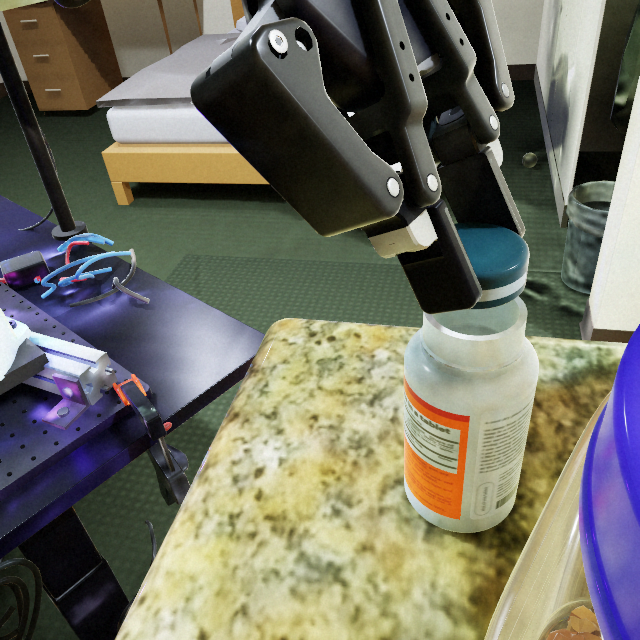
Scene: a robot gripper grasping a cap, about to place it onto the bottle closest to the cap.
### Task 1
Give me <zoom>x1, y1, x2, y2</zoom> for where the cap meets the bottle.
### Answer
<zoom>380, 220, 570, 410</zoom>
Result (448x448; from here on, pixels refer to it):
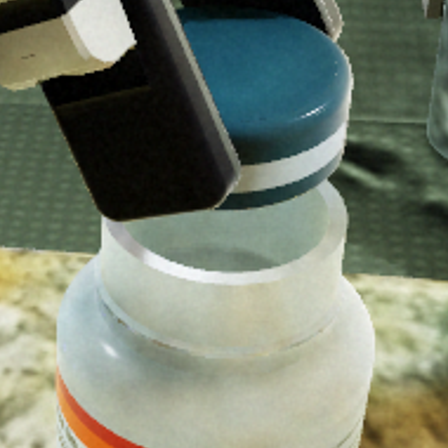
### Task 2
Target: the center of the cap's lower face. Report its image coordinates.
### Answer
(213, 139)
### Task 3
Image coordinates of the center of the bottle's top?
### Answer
(222, 208)
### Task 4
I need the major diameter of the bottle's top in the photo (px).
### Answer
245 px
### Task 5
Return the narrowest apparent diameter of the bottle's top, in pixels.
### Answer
140 px
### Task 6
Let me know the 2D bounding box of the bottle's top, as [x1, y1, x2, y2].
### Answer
[102, 143, 347, 283]
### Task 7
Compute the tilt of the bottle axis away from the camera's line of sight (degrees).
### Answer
54°
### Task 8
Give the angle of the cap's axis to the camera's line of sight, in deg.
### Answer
57°
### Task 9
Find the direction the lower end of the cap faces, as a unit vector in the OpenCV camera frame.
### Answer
[0.10, 0.80, 0.60]
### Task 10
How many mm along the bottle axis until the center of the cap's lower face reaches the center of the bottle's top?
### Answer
5 mm
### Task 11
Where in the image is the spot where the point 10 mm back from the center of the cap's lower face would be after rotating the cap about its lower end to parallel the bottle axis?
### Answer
(217, 84)
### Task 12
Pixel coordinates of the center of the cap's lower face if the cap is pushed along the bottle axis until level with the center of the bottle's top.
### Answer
(211, 166)
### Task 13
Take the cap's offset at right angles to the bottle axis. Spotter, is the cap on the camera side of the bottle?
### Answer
No
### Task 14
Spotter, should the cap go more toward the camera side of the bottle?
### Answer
Yes
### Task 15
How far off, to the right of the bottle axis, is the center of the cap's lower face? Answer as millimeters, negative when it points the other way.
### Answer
-2
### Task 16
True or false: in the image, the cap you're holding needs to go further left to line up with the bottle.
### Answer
False
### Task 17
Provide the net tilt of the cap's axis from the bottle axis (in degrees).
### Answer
1°
